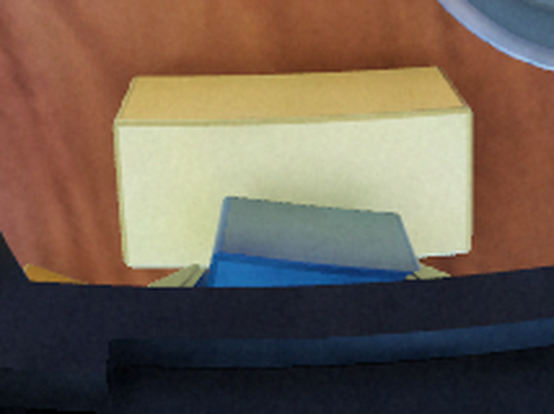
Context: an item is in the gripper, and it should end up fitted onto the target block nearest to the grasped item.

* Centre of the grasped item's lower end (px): (301, 284)
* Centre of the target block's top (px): (296, 194)
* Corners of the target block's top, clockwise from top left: (111, 119), (473, 106), (472, 254), (122, 269)
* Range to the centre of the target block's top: 17.9 cm
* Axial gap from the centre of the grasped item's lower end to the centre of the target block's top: 8.6 mm
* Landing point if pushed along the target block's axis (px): (299, 262)

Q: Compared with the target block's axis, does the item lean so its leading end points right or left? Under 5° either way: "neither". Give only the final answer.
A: neither

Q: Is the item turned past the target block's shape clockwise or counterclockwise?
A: clockwise

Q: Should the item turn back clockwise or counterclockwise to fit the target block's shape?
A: counterclockwise

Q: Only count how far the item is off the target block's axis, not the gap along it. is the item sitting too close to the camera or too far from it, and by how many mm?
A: too far from the camera, 13.4 mm

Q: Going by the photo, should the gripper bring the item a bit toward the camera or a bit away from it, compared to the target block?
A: A bit toward the camera, 13.4 mm.
